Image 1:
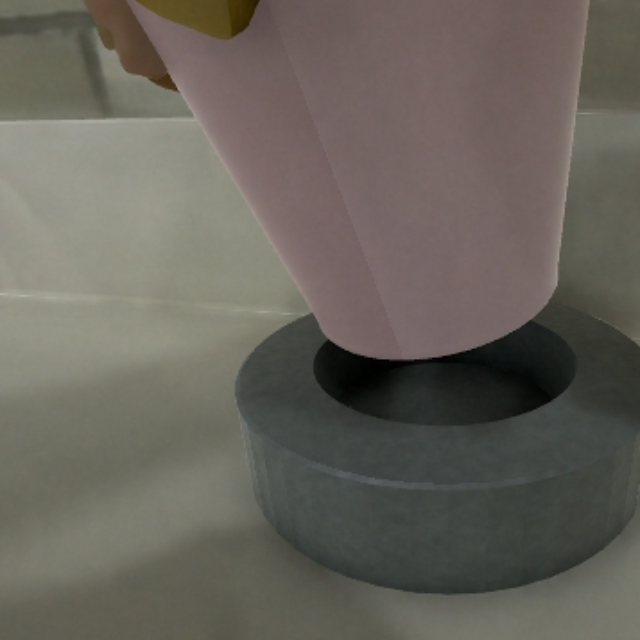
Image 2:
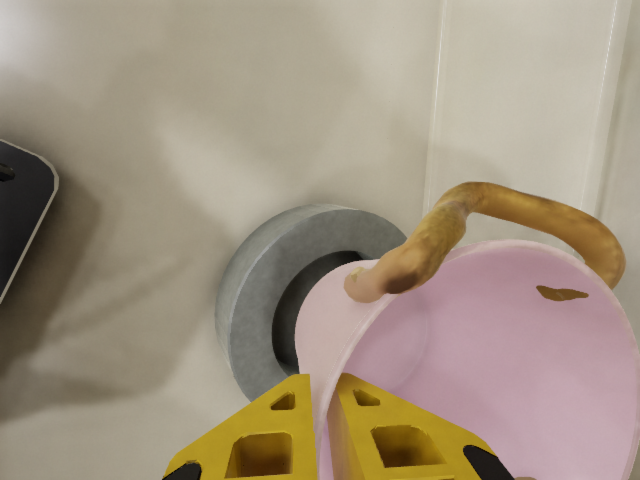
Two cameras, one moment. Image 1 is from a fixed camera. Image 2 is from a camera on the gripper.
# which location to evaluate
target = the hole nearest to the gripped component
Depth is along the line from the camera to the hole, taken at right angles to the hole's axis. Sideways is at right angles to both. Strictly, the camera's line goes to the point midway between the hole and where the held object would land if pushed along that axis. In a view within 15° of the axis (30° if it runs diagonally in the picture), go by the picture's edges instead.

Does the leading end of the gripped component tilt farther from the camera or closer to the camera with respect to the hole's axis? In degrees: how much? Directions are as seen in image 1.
Farther, 9°
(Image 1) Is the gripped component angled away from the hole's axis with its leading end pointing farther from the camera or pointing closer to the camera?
Farther
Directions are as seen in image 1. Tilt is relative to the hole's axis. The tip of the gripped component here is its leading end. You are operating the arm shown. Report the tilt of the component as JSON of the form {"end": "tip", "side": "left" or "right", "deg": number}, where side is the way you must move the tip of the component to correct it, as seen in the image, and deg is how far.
{"end": "tip", "side": "left", "deg": 10}
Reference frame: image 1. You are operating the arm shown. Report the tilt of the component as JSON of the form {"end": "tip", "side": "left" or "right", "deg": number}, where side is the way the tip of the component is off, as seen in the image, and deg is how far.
{"end": "tip", "side": "right", "deg": 10}
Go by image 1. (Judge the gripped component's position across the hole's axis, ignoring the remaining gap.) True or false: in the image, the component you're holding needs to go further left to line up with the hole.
False
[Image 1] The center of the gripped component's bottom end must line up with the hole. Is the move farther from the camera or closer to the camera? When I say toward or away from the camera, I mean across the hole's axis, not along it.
Closer
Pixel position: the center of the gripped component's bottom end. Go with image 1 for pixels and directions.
[435, 288]
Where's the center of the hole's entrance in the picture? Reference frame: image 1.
[443, 352]
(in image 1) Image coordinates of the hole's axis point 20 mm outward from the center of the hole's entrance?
[442, 290]
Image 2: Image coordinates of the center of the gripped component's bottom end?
[364, 330]
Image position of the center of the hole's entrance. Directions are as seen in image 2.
[340, 321]
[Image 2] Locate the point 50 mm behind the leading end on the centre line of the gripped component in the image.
[417, 371]
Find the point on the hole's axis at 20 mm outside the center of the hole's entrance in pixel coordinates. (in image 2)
[360, 336]
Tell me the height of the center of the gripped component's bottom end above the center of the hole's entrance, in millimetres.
20 mm
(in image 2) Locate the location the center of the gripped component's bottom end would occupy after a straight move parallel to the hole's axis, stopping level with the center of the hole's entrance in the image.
[343, 315]
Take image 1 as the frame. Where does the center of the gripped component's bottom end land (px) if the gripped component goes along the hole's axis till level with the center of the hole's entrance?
[436, 349]
